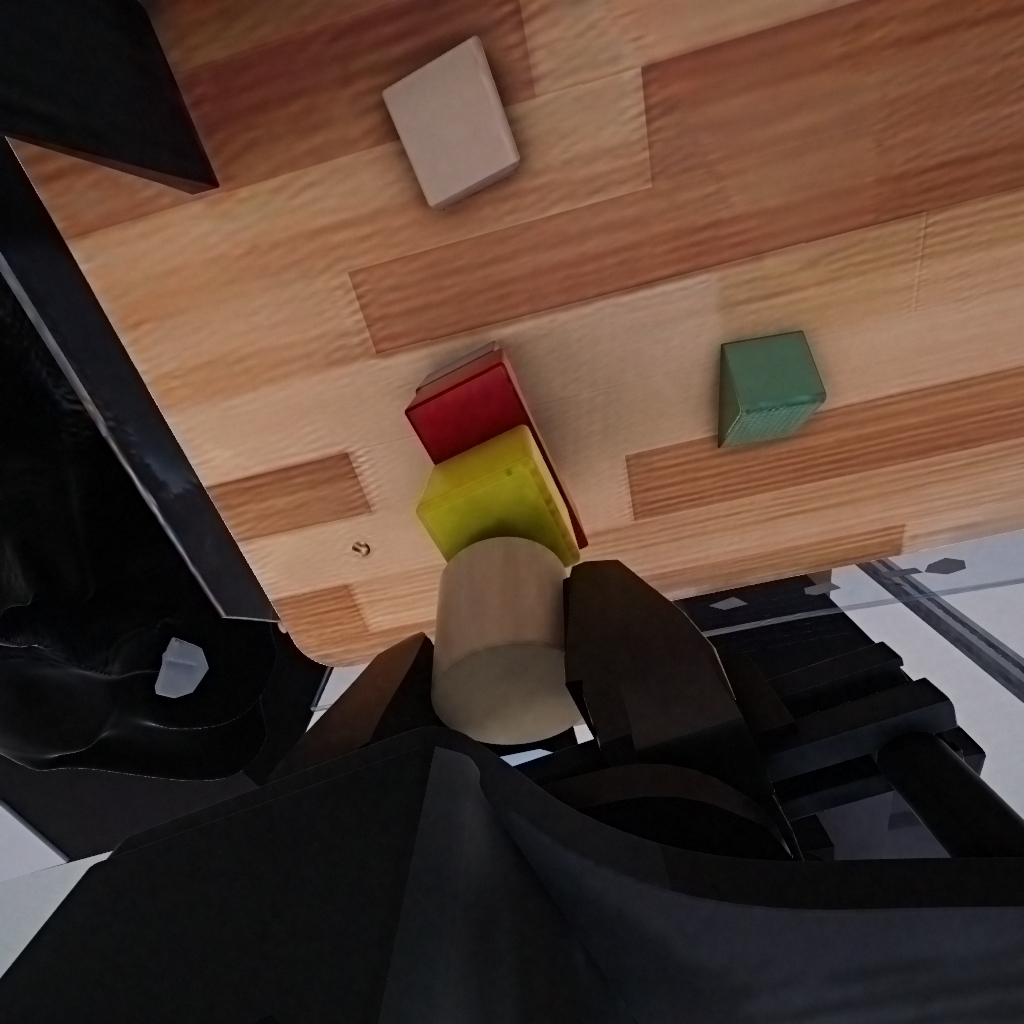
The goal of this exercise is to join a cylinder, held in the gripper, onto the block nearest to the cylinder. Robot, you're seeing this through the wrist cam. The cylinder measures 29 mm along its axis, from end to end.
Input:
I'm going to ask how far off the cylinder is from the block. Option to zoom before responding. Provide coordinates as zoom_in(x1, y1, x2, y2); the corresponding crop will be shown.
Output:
zoom_in(310, 380, 650, 720)
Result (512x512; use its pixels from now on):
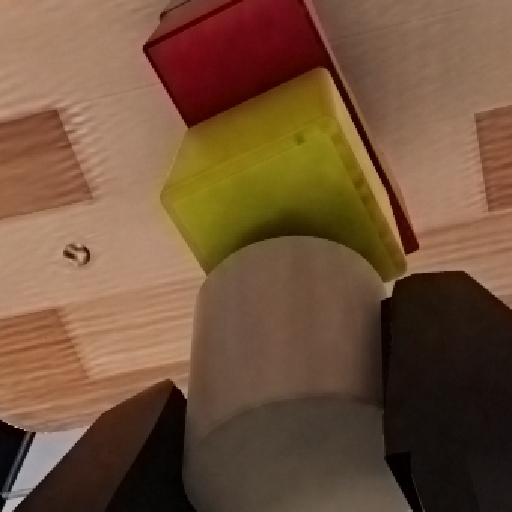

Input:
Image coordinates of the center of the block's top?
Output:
(285, 239)

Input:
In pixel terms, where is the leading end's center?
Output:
(291, 313)

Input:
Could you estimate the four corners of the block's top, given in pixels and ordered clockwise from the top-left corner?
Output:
(153, 201), (330, 118), (410, 276), (247, 343)

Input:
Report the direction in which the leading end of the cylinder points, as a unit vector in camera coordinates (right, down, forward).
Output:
[-0.08, -0.54, 0.84]

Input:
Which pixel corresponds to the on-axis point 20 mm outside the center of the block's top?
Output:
(283, 318)

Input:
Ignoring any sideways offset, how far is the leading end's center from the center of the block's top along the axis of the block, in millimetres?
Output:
5.3 mm

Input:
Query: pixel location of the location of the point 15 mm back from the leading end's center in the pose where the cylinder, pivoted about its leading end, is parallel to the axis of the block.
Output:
(291, 380)

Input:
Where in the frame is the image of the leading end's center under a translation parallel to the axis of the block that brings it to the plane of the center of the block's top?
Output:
(291, 293)

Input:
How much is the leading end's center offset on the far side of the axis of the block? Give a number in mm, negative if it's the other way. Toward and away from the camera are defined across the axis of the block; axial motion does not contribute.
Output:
9.6

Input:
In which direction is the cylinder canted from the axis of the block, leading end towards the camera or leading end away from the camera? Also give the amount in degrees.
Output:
6° towards

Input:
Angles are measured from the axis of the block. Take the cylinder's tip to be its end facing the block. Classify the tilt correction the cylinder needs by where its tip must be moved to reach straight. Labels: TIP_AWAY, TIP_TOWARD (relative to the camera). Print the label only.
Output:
TIP_AWAY

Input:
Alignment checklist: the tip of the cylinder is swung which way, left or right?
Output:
left

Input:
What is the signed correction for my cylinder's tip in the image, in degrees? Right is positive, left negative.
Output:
4°
